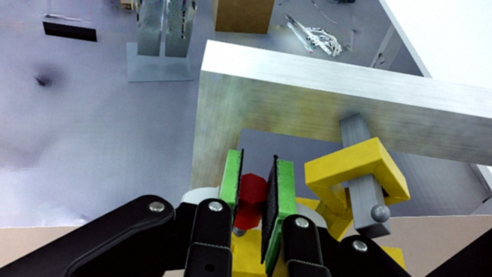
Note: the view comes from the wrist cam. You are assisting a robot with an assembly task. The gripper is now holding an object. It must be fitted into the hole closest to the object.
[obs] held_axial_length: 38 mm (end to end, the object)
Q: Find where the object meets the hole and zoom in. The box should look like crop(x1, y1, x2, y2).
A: crop(190, 177, 290, 277)
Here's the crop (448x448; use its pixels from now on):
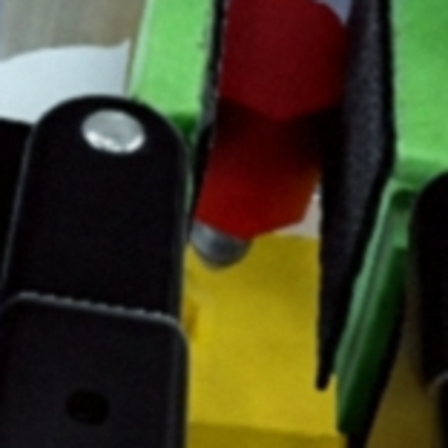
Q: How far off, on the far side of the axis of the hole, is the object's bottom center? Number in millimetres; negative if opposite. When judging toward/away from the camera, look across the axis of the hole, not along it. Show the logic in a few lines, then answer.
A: Bottom at [214, 257], hole at [161, 312]
Gap along the axis ≈ 8.2 mm
Pushed straight in, it lands at [204, 291]
Its miss has a component of 33.1 px further from the camera
Scale that way ≈ 8.15 px/mm
Offset = 33.1 / 8.15 = 4.1 mm
So: 4.1
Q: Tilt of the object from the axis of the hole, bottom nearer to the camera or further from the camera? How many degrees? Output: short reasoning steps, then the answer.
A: If it were straight, the object would be seen about 28° from end-on
It's seen about 33° from end-on
Its top leans 33 - 28 = 5° further from the camera, so its bottom points nearer to the camera
So: Nearer, 5°
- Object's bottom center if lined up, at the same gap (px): [170, 279]
